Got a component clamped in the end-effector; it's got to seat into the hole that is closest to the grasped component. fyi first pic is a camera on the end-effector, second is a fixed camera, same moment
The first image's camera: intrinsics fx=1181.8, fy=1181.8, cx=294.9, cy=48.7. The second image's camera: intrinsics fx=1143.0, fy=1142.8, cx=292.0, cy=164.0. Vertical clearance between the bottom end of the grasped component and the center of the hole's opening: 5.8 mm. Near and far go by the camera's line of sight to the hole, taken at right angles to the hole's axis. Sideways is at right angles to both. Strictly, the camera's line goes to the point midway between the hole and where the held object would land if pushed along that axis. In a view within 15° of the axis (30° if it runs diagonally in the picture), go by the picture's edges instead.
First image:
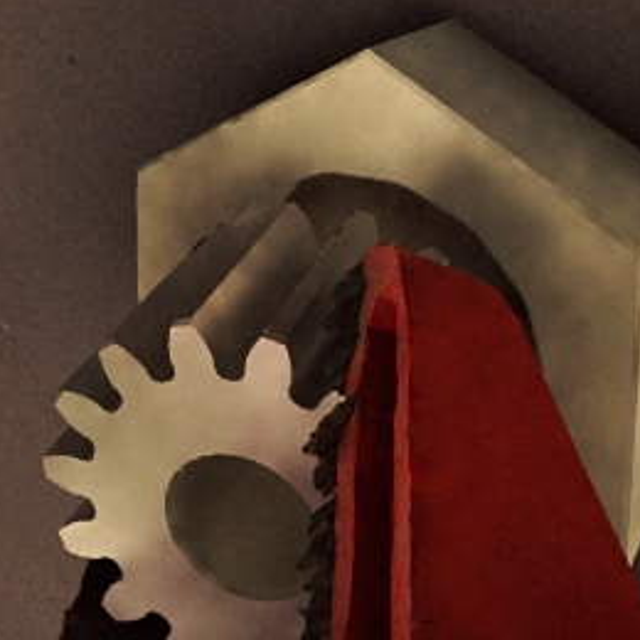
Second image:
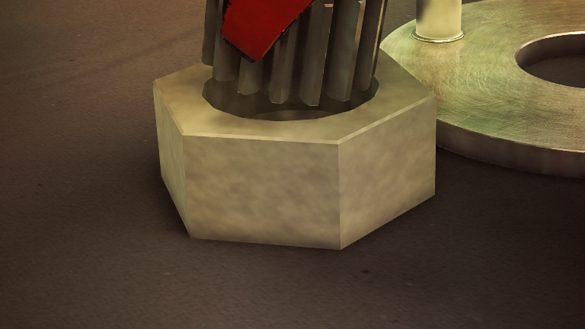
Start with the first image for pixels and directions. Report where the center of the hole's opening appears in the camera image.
(358, 358)

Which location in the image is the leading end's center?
(333, 377)

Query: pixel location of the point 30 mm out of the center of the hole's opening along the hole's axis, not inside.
(221, 480)

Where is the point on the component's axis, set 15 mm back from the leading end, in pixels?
(283, 459)

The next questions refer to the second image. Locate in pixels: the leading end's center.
(288, 64)

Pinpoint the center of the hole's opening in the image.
(290, 86)

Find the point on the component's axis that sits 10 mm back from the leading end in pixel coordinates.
(292, 26)

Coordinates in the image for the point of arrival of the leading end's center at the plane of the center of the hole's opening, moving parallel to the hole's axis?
(289, 86)

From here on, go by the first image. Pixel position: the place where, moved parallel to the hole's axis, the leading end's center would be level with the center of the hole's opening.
(356, 357)
